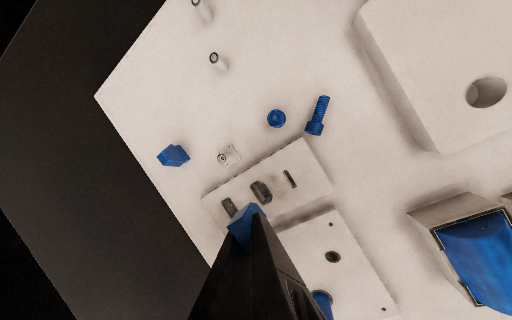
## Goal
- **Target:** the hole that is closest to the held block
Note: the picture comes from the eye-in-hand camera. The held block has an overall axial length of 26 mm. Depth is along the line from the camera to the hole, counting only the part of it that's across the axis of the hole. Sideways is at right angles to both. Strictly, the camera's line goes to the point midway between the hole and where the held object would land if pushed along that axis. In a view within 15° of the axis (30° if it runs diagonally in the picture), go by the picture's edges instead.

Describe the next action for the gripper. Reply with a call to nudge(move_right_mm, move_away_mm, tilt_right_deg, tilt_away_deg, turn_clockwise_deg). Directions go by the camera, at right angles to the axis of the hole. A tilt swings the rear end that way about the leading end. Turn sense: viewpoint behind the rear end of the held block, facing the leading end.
nudge(-2.7, -0.3, 1, 1, 0)
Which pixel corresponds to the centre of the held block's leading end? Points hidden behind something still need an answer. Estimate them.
(256, 212)
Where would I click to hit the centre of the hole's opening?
(262, 192)
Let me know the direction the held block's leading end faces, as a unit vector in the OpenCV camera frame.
[0.24, -0.18, 0.95]
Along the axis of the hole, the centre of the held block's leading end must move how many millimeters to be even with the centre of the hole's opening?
31.3 mm
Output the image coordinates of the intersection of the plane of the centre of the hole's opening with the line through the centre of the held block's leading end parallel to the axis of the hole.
(264, 194)
